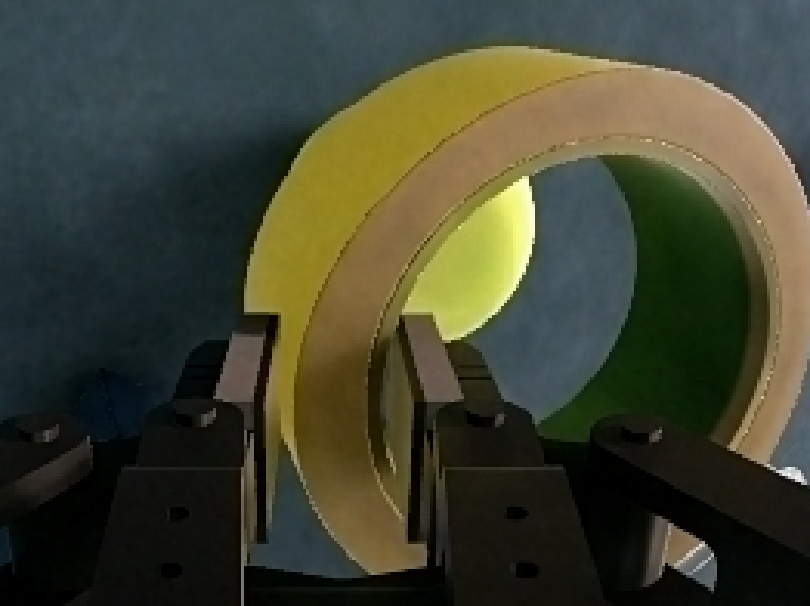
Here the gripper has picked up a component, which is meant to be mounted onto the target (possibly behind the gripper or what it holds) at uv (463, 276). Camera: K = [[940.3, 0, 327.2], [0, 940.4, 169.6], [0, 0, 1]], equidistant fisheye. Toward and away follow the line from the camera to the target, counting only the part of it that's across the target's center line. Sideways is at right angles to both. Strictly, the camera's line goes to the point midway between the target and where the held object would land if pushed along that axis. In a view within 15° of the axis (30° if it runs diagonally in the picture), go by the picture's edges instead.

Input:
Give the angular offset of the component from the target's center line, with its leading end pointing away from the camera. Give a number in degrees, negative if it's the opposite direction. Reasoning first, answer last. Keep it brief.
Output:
Leading end at [486, 286]
30 mm back along its center line: [546, 333]
If it were straight, that would be at [560, 355]
The difference has a component of 21.9 px toward the camera
At about 3.63 px/mm, that's 21.9 / 3.63 = 6.0 mm
Its rear end leans asin(6.0 / 30) = 12° that way, so its leading end points away from the camera
=> +12
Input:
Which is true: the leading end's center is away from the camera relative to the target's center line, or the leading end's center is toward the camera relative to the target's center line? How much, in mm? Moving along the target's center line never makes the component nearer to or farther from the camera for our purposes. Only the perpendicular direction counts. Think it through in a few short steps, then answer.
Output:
Leading end at [486, 286], target at [463, 276]
Gap along the axis ≈ 11.4 mm
Pushed straight on, it lands at [462, 264]
Its miss has a component of 9.7 px toward the camera
Scale that way ≈ 3.43 px/mm
Offset = 9.7 / 3.43 = 2.8 mm
=> 2.8 mm toward
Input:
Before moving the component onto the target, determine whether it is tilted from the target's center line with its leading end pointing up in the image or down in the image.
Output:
down
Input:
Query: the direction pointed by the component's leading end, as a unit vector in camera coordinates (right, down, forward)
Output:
[-0.23, -0.18, 0.96]
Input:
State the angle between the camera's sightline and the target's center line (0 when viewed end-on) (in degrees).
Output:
39
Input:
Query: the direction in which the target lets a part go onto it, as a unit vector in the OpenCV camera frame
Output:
[-0.34, -0.34, 0.88]
